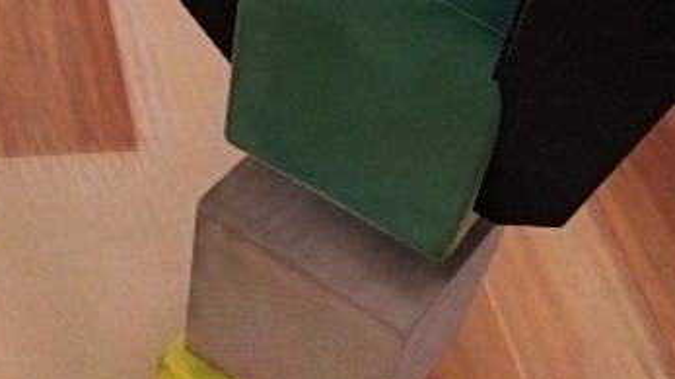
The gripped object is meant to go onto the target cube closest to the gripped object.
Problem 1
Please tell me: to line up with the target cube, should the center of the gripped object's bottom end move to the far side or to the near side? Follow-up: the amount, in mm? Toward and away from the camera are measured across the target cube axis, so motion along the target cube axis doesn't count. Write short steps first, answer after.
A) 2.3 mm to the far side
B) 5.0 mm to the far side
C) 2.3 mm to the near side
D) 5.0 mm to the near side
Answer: Leading end at (390, 132), target cube at (365, 194)
Gap along the axis ≈ 8.2 mm
Pushed straight on, it lands at (376, 183)
Its miss has a component of 13.5 px to the far side
Scale that way ≈ 5.82 px/mm
Offset = 13.5 / 5.82 = 2.3 mm
Final answer: C
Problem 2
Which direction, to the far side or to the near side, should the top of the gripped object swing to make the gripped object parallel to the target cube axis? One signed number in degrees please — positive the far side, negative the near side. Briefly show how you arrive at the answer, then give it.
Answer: Leading end at (390, 132)
10 mm back along its center line: (411, 63)
If it were straight, that would be at (410, 62)
The difference has a component of 0.8 px to the near side
At about 5.92 px/mm, that's 0.8 / 5.92 = 0.1 mm
Its top leans asin(0.1 / 10) = 1° that way, so its leading end points to the far side
Final answer: +1
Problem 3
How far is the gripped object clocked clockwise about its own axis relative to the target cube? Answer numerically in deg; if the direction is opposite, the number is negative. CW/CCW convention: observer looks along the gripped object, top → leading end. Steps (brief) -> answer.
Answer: Across its leading end, its midline runs from (286, 75) to (499, 191)
Matched to the target cube, that would run from (288, 73) to (497, 194)
So it's rolled about 2° counterclockwise
Final answer: -2
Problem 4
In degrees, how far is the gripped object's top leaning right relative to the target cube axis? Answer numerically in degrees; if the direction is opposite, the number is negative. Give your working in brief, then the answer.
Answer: Leading end at (390, 132)
10 mm back along its center line: (411, 63)
If it were straight, that would be at (410, 62)
The difference has a component of 0.7 px right
At about 9.28 px/mm, that's 0.7 / 9.28 = 0.1 mm
Its top leans asin(0.1 / 10) = 1° that way, so its leading end points left
Final answer: +1
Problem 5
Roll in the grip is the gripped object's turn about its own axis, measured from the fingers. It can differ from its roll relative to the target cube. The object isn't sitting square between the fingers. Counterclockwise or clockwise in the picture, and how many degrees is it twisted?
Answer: Counterclockwise, 2°
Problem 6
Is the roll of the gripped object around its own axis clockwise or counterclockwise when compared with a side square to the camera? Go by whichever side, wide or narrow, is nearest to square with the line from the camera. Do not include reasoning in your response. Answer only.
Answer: clockwise
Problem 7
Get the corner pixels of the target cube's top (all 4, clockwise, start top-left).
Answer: (194, 200), (327, 77), (525, 189), (411, 332)
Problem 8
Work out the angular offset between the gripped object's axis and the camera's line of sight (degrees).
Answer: 49 degrees
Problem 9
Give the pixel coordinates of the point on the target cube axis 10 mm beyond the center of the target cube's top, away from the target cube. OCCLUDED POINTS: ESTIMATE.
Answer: (382, 131)
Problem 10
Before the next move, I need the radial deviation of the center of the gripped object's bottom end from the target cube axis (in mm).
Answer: 2.5 mm
